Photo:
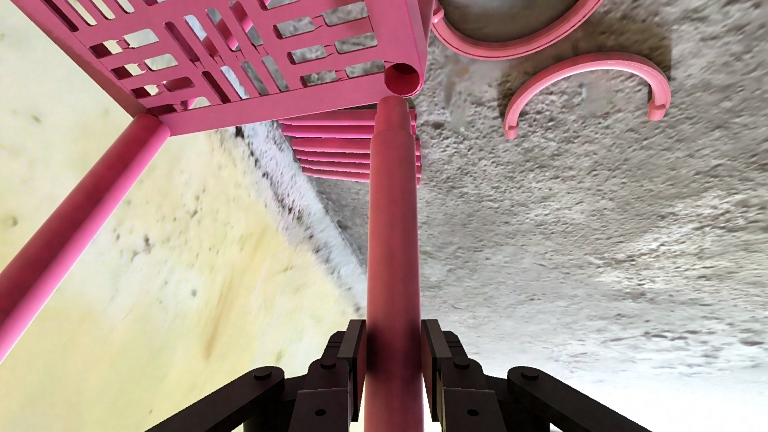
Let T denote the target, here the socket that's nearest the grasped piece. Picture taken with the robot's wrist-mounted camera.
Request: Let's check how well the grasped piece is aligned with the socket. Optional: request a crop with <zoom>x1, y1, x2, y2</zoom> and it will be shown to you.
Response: <zoom>340, 10, 560, 230</zoom>
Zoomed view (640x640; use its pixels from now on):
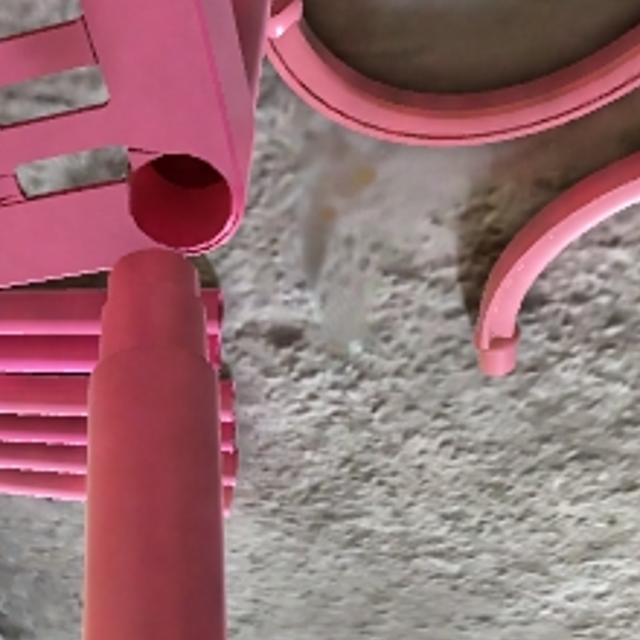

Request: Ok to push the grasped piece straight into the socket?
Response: Not yet. Tilt the grasped piece's tail end 10° left and 12° towards the camera, pivoting on its leading end. Move the grasped piece 1.9 mm right and 7.2 mm towards the camera. Then guide it straight in.

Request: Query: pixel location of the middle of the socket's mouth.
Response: (179, 202)

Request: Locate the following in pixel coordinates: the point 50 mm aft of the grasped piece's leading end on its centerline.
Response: (154, 503)

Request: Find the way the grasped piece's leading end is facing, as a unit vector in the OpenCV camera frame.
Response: [0.01, -0.93, 0.37]

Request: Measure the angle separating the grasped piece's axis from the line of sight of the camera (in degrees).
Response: 50°

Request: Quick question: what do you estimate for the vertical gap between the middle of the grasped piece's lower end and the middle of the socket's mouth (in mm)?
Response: 16.3 mm

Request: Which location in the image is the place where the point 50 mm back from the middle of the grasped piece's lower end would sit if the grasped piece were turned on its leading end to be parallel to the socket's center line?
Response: (113, 462)

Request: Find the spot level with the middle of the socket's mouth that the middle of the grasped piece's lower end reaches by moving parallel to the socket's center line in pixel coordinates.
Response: (164, 230)
